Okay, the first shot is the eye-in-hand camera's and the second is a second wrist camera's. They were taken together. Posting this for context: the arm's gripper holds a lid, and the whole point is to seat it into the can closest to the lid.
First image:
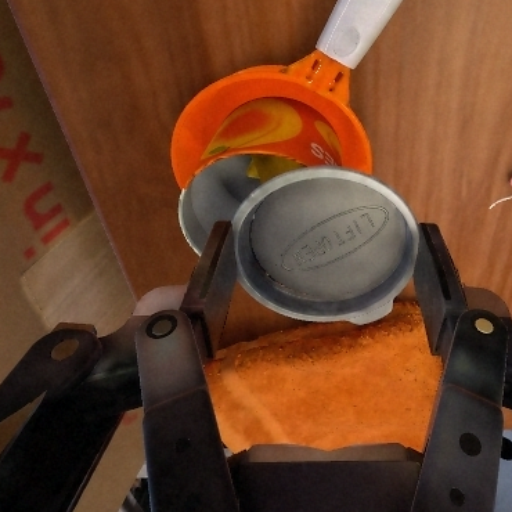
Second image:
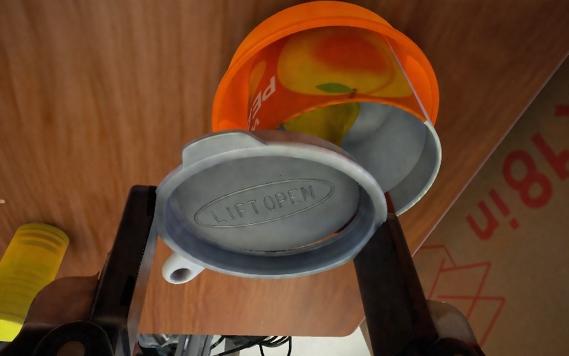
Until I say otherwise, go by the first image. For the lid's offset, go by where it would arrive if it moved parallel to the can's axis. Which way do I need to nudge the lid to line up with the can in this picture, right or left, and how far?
Left, 23.9 mm
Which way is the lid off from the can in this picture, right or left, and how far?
Right, 23.9 mm
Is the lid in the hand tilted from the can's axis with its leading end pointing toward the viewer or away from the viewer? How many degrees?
away, 3.7°
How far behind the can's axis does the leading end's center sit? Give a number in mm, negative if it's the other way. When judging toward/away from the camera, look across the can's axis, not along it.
-5.9
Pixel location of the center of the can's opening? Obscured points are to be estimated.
(263, 223)
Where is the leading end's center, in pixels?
(325, 237)
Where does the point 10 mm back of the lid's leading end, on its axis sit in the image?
(325, 255)
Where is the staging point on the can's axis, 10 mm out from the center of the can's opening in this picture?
(259, 240)
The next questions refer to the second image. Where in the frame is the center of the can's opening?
(342, 178)
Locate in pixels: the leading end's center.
(269, 202)
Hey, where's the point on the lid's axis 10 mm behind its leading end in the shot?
(270, 230)
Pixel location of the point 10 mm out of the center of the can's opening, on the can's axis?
(347, 201)
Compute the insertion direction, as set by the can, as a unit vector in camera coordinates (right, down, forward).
[-0.05, -0.72, 0.69]
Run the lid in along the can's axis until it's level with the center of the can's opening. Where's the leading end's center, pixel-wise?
(268, 175)
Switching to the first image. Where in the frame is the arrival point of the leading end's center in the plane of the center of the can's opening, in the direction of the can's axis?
(326, 218)
